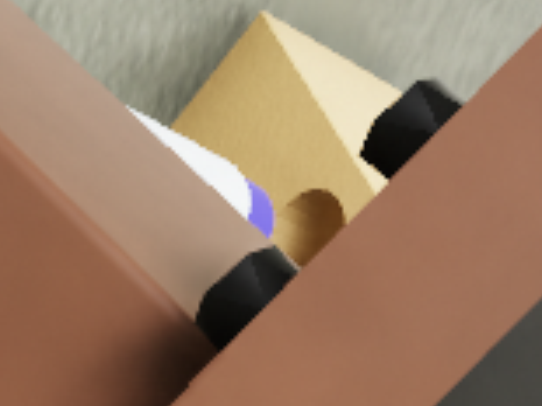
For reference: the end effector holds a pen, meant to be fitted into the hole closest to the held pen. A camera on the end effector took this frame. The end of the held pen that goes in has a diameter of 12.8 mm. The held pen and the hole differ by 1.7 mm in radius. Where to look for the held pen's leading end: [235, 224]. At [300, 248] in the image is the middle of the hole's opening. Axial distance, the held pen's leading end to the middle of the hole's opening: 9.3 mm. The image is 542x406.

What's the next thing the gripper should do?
Swing the pen's back end 24° further from the camera, pivoting on its leading end. Move the pen 2.1 mm nearer to the camera. Then guide it straight in.
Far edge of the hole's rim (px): [266, 233]
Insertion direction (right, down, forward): [0.68, 0.38, 0.63]
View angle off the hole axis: 53°
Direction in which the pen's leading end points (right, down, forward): [0.36, 0.29, 0.88]
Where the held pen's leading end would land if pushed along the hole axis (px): [290, 248]
